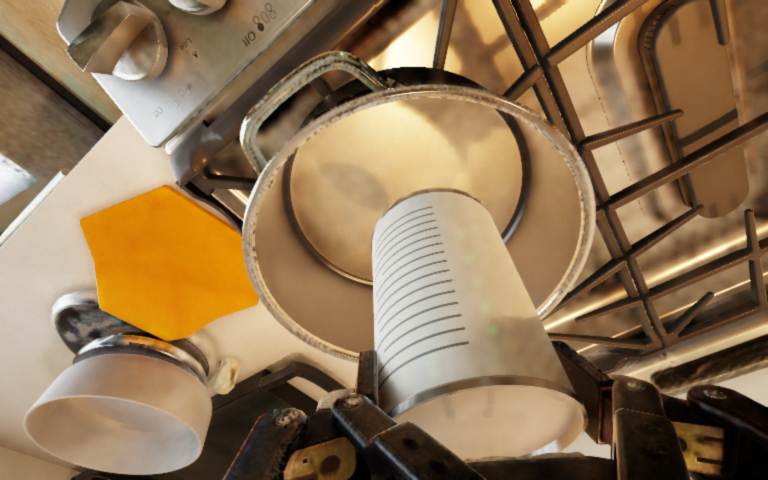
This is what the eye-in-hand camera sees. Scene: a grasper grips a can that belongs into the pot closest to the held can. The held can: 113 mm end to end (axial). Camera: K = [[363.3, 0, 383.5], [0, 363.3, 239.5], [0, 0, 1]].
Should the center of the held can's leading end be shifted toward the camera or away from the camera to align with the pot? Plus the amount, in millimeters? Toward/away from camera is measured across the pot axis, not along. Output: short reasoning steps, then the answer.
Leading end at (432, 241), pot at (419, 266)
Gap along the axis ≈ 4.9 mm
Pushed straight in, it lands at (431, 236)
Its miss has a component of 26.5 px toward the camera
Scale that way ≈ 1.24 px/mm
Offset = 26.5 / 1.24 = 21.4 mm
Answer: away, 21.4 mm
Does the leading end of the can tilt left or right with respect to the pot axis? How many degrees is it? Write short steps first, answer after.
Leading end at (432, 241)
50 mm back along its center line: (447, 305)
If it were straight, that would be at (448, 302)
The difference has a component of 1.0 px left
At about 2.07 px/mm, that's 1.0 / 2.07 = 0.5 mm
Its back end leans asin(0.5 / 50) = 1° that way, so its leading end points right
Answer: right, 1 degree
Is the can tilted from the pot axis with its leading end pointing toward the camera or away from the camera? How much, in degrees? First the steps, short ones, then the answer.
Leading end at (432, 241)
50 mm back along its center line: (447, 305)
If it were straight, that would be at (448, 302)
The difference has a component of 3.2 px away from the camera
At about 1.42 px/mm, that's 3.2 / 1.42 = 2.3 mm
Its back end leans asin(2.3 / 50) = 3° that way, so its leading end points toward the camera
Answer: toward, 3 degrees
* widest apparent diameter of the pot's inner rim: 338 px
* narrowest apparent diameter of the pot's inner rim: 264 px
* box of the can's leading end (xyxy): [370, 187, 495, 285]
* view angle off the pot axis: 41 degrees
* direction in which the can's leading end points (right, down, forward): [-0.04, -0.62, 0.78]
